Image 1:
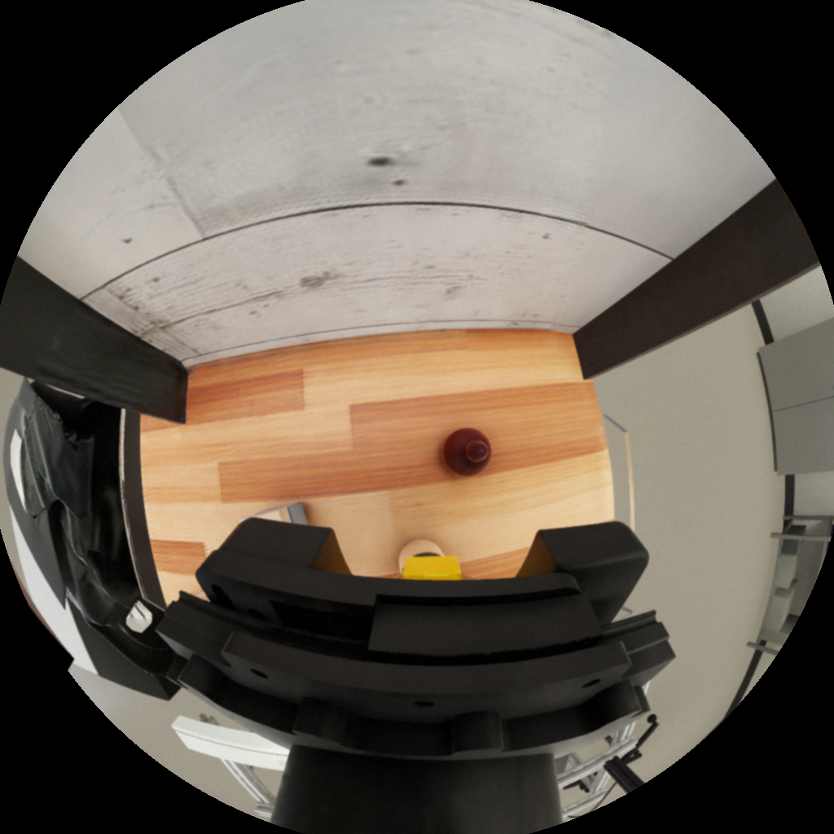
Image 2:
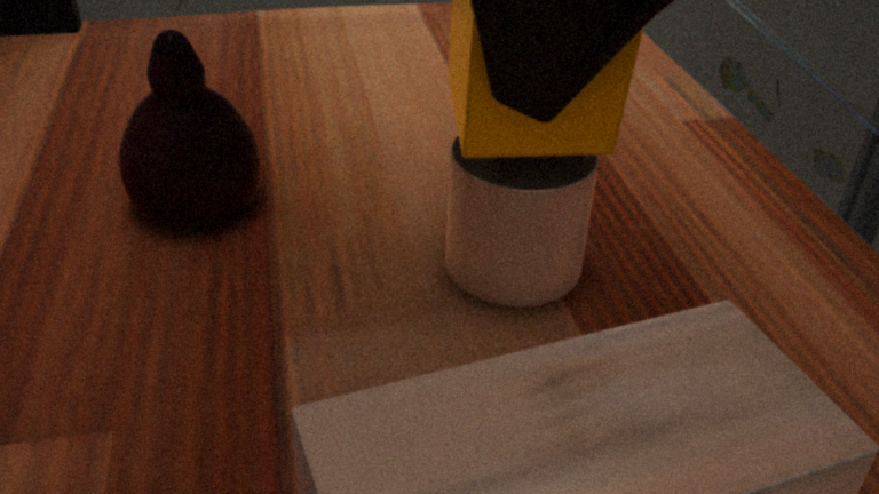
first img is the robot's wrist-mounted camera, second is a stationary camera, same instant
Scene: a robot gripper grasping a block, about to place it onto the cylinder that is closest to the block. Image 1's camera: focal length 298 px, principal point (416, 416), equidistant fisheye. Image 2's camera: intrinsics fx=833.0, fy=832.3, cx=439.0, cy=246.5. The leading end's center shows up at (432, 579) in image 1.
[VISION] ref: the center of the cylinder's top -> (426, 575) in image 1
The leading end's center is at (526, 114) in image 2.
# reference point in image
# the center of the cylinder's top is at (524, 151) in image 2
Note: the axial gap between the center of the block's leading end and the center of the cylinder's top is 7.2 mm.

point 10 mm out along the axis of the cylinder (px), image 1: (429, 581)
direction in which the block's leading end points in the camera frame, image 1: [0.05, 0.15, 0.99]
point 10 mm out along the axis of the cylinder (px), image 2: (528, 106)
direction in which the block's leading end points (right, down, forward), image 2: [-0.04, 0.71, 0.70]
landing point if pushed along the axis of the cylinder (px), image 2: (523, 145)
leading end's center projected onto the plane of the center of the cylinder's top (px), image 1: (430, 575)

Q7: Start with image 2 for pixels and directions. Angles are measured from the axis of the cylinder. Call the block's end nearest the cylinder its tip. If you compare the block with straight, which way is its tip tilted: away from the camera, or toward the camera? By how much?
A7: Away from the camera, 9 degrees

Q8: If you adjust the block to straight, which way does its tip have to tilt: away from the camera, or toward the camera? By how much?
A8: Toward the camera, 9 degrees

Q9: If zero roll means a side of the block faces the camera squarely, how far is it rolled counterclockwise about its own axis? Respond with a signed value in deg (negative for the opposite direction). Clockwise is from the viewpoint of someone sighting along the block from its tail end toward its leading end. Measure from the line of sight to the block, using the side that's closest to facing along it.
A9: 14

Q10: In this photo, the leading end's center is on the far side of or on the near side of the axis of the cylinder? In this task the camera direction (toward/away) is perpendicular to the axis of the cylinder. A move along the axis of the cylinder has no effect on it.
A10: far side

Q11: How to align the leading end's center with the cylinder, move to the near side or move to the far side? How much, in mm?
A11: 2.3 mm to the near side

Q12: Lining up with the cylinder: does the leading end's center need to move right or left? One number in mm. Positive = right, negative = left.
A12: 0.3

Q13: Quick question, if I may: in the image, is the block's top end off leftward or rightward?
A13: It is off 2° rightward.

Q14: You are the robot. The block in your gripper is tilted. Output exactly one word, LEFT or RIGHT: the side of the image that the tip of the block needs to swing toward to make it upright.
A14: RIGHT
